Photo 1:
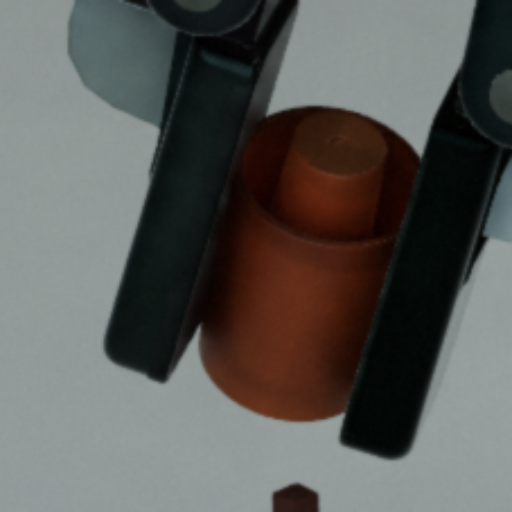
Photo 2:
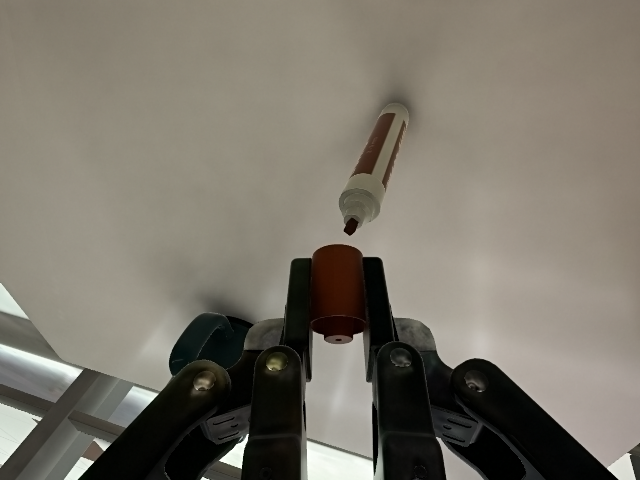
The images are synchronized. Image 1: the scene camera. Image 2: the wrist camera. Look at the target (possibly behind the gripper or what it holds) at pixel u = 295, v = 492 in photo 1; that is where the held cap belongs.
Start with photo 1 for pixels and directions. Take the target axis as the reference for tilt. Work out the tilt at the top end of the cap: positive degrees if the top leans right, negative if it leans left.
+11°
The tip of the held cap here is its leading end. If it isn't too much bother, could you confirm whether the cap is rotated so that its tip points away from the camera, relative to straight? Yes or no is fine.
Yes
